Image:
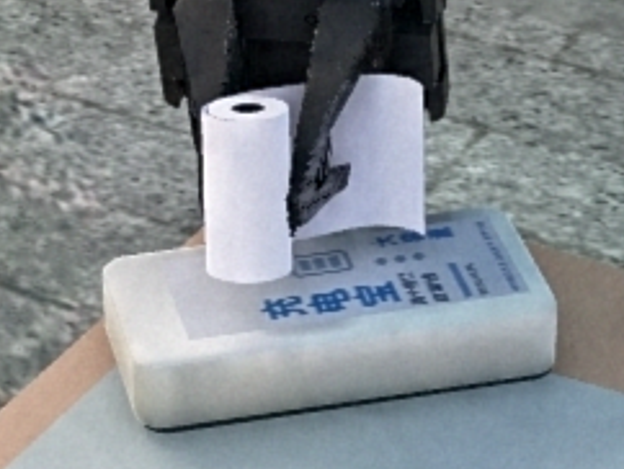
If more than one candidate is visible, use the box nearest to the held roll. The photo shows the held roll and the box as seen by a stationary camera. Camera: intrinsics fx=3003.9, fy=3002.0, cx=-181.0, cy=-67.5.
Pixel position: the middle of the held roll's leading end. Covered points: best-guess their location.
(309, 250)
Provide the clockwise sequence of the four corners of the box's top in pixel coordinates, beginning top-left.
(101, 257), (499, 201), (560, 305), (138, 365)
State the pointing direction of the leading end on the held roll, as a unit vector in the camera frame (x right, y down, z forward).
[0.06, 0.97, 0.24]
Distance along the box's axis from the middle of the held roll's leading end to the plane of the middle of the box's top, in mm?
13.7 mm
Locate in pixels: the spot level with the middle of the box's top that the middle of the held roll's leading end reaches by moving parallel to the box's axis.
(309, 284)
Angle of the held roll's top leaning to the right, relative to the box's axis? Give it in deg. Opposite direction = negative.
0
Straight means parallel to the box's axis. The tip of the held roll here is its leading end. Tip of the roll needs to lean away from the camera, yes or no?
Yes
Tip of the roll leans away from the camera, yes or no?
No
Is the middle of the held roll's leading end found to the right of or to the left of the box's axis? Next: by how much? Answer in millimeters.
5.3 mm left
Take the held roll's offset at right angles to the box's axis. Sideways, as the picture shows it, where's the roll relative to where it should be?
Too far left
